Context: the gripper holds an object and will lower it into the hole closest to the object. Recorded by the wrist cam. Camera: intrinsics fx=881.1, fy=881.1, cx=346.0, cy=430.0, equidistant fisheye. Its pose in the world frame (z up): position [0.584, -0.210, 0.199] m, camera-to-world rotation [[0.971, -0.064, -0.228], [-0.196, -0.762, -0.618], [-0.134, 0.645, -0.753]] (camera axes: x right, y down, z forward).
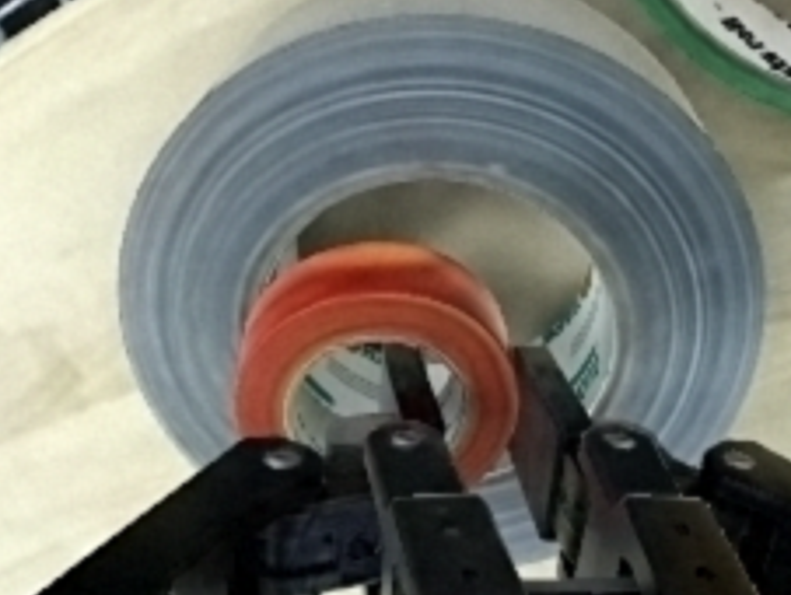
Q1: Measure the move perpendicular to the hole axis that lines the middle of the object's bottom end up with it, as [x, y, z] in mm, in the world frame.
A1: [11.6, -2.4, 0.0]

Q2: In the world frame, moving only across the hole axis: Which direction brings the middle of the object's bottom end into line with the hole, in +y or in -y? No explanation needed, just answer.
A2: -y

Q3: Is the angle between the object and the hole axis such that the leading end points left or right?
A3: left

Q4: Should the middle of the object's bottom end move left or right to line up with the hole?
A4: right

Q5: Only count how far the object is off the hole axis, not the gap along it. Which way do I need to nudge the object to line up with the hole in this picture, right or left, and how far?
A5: Right, 12 mm
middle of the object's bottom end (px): (375, 358)
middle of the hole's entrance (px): (435, 347)
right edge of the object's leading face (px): (505, 366)
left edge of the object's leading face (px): (241, 351)
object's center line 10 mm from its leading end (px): (377, 387)
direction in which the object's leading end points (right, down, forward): [-0.02, -0.63, 0.78]
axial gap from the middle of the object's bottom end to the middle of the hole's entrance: 6 mm
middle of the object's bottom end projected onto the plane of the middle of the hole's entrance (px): (378, 342)
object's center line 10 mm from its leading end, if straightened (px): (369, 388)
